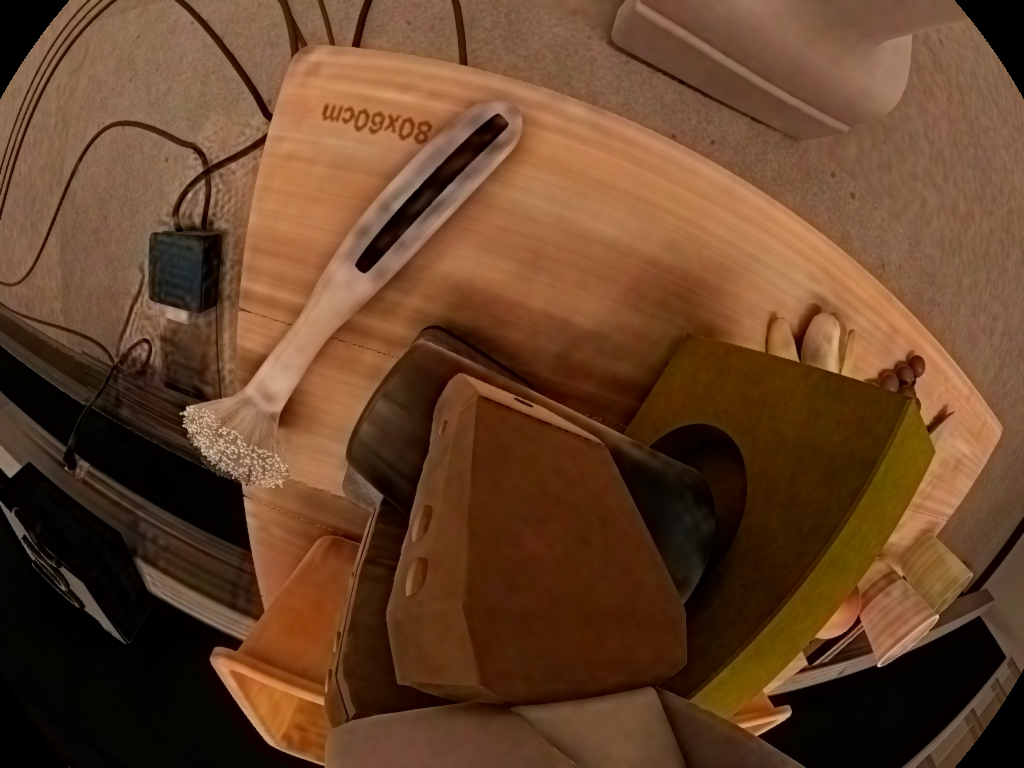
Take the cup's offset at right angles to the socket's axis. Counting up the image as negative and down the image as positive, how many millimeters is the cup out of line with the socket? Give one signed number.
+19.8 mm

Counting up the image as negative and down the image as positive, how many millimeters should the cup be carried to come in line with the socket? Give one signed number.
-19.8 mm

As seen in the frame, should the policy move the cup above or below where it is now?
Above

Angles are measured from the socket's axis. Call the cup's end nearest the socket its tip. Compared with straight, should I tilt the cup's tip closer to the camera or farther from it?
Farther from the camera.

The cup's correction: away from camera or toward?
Away from the camera.

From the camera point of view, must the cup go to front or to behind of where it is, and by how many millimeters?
To behind, 4.9 mm

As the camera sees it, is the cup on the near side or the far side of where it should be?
the near side

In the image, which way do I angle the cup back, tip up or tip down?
Tip up

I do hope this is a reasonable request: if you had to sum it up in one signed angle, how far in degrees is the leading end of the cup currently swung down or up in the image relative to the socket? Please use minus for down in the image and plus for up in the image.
-3°
